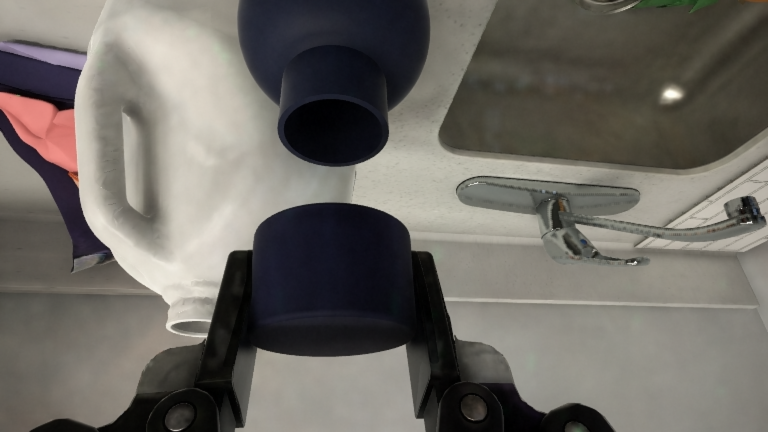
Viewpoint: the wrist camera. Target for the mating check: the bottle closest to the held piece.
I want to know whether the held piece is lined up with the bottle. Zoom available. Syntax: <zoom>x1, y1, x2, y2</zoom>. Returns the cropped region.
<zoom>160, 0, 550, 390</zoom>
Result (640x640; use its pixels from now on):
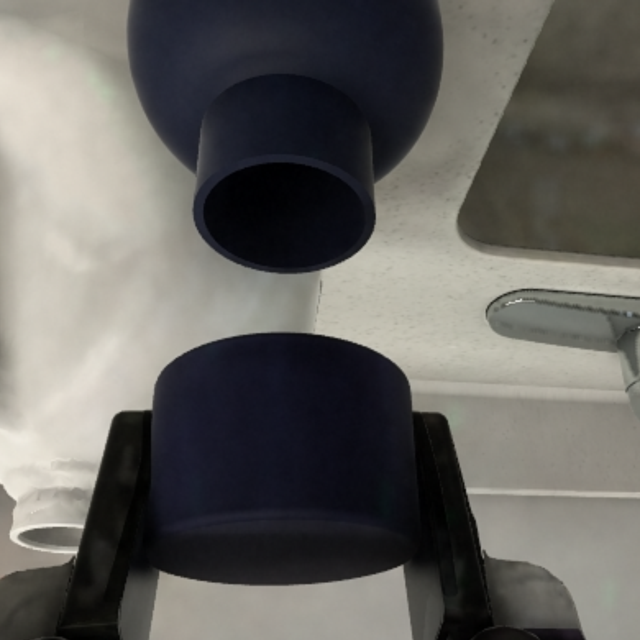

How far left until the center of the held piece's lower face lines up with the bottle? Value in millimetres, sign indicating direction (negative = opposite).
0.5

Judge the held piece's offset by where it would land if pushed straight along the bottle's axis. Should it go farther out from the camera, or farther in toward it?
Farther out from the camera, 4.1 mm.

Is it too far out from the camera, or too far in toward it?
Too far in toward the camera, 4.1 mm.
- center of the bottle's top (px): (285, 220)
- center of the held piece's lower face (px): (284, 393)
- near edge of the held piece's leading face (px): (286, 328)
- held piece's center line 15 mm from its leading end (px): (284, 478)
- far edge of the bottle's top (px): (284, 274)
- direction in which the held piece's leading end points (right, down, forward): [-0.05, -0.87, 0.48]
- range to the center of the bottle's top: 14.9 cm
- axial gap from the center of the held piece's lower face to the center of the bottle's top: 40.8 mm
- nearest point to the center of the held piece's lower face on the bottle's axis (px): (281, 404)
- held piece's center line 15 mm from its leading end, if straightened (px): (283, 478)
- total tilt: 1°
